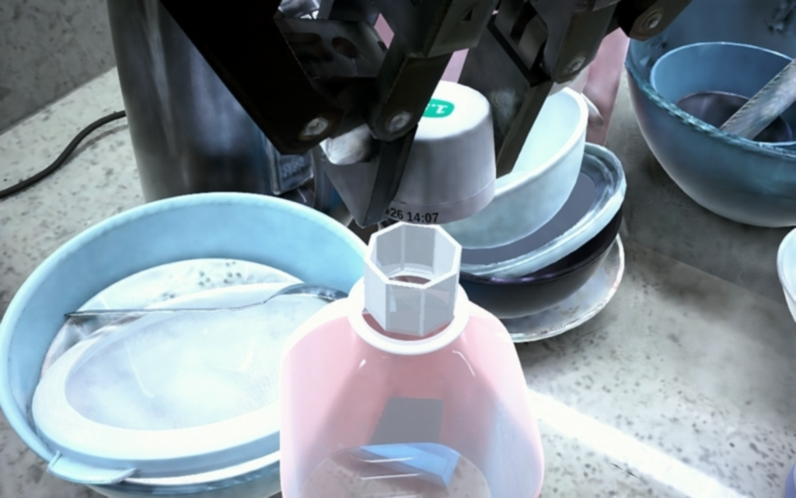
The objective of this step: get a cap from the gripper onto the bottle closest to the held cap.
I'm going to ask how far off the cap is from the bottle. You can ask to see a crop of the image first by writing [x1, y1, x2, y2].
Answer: [260, 30, 570, 340]
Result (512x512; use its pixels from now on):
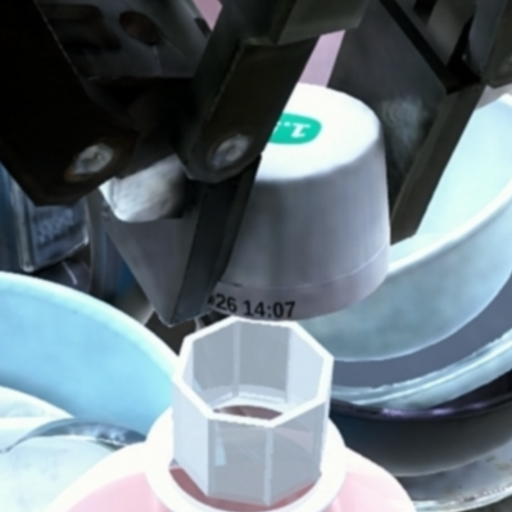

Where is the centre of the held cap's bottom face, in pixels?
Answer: (282, 261)

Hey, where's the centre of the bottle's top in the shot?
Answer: (253, 368)

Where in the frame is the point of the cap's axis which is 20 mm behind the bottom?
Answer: (277, 139)

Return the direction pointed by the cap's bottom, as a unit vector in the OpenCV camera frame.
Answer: [0.06, 0.80, 0.60]

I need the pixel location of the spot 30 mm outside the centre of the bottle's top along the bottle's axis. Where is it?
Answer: (259, 214)

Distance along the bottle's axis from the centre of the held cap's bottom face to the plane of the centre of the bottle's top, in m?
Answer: 0.0197 m

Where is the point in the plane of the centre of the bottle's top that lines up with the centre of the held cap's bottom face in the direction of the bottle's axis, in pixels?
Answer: (276, 359)

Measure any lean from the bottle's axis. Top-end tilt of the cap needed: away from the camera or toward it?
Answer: The top end needs tilting 7° toward the camera.

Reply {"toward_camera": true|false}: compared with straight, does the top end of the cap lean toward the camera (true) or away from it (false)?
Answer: {"toward_camera": false}

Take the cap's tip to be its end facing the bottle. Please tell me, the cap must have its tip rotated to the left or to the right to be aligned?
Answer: To the left.

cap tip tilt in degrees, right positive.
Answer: 5

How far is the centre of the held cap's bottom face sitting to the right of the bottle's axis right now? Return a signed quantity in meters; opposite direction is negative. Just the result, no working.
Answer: 0.0036

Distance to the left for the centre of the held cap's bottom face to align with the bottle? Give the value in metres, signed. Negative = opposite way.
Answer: 0.0036

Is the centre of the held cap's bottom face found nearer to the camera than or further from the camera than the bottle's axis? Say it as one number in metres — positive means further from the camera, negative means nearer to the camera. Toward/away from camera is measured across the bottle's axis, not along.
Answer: 0.0023

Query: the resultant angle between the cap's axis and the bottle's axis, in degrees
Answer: 8°
